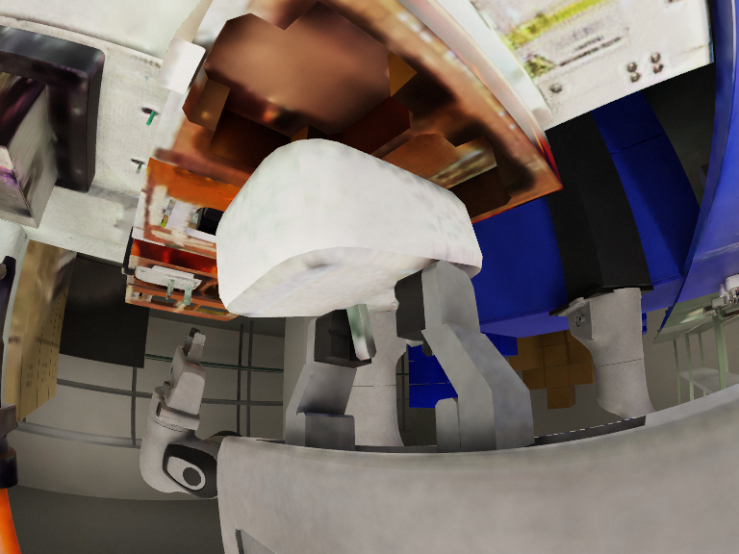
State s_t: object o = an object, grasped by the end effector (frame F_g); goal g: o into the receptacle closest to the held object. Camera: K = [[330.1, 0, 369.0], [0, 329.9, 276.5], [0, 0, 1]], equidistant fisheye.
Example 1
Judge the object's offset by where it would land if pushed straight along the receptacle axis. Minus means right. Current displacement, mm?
-22.7 mm
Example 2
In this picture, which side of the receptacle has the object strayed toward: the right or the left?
It has strayed toward the right.
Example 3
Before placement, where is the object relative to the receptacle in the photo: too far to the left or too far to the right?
It's too far to the right.
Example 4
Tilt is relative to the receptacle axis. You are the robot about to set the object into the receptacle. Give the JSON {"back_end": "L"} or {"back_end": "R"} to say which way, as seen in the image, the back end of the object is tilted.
{"back_end": "R"}
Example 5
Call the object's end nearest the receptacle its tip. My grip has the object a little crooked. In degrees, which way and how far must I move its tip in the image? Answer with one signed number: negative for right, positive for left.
-12°
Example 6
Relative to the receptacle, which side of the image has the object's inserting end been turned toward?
Left
